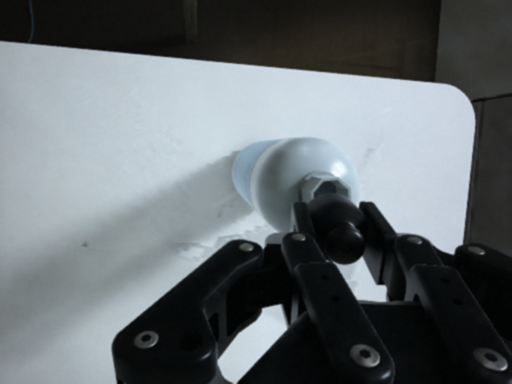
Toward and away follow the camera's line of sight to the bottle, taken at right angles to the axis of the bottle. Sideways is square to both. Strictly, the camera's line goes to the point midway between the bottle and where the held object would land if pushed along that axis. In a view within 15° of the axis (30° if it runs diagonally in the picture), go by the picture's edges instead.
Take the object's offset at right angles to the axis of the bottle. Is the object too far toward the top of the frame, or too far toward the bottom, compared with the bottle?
Too far toward the bottom
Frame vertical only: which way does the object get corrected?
Toward the top
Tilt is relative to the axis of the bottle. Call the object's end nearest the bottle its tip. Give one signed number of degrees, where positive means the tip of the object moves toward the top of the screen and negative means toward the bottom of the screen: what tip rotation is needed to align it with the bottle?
-10
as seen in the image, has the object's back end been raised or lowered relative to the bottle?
it's been lowered.
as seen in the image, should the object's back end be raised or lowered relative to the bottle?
it should be raised.
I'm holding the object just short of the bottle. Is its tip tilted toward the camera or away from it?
Away from the camera.
